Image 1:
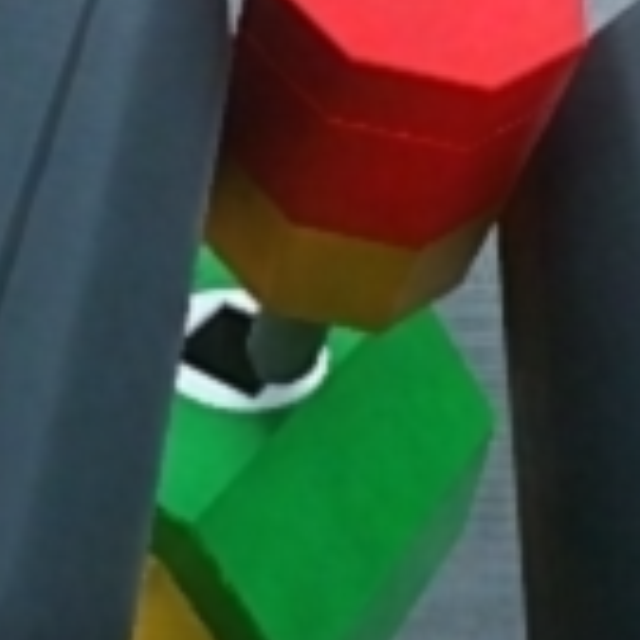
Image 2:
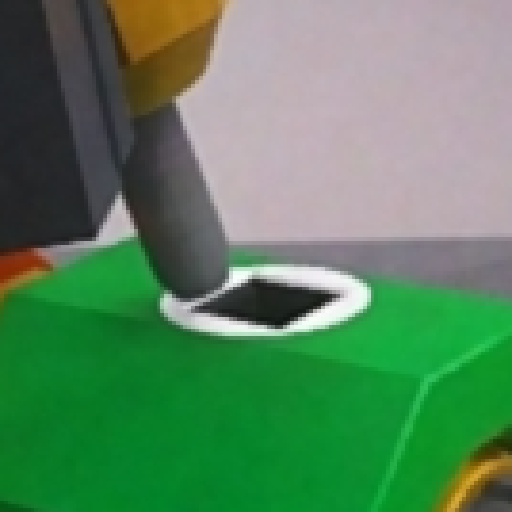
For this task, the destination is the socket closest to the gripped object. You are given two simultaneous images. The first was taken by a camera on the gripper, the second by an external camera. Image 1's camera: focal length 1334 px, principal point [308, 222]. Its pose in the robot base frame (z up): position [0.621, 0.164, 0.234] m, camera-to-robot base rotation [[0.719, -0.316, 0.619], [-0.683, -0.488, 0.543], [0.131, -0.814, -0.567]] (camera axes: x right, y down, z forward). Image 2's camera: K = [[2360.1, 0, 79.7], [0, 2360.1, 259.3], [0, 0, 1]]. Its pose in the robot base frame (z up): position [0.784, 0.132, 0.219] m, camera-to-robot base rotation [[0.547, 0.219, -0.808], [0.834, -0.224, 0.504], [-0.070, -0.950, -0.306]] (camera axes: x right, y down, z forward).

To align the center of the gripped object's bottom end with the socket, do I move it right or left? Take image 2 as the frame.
right
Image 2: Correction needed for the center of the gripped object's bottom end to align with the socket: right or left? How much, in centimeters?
0.38 cm right
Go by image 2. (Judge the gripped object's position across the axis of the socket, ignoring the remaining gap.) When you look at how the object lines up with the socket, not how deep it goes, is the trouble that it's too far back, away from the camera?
No
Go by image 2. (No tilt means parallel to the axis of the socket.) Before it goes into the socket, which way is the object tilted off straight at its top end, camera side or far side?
Camera side
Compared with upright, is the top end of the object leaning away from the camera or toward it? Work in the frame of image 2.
toward
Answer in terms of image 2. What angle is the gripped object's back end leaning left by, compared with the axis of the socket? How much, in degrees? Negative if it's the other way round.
17
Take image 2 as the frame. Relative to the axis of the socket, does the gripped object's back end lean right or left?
left
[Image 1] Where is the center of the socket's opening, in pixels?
[238, 347]
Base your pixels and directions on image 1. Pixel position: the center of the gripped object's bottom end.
[277, 365]
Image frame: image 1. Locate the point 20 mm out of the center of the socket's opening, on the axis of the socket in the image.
[270, 106]
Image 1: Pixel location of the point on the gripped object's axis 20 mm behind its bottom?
[344, 182]
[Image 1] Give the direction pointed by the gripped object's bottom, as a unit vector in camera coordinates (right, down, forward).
[-0.21, 0.61, 0.76]
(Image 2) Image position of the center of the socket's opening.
[265, 299]
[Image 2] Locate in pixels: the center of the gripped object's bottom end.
[203, 290]
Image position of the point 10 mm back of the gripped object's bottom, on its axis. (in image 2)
[146, 143]
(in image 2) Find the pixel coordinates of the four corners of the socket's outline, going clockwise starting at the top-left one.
[189, 306], [253, 276], [341, 293], [277, 324]
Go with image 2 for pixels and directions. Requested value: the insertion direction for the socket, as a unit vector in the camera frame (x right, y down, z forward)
[0.07, 0.95, 0.31]
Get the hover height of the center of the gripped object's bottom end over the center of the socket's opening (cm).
0.16
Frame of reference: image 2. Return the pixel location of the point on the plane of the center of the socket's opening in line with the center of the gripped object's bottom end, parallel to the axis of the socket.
[204, 314]
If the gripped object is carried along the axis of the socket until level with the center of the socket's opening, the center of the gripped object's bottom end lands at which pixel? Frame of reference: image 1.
[274, 382]
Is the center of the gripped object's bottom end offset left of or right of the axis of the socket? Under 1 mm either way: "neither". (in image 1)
right
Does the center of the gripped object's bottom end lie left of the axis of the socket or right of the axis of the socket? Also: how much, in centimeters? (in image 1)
0.29 cm right
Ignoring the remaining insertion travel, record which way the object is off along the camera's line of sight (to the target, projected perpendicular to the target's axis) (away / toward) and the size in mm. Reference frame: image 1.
Toward, 3.3 mm
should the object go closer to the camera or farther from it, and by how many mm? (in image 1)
farther from the camera, 3.3 mm
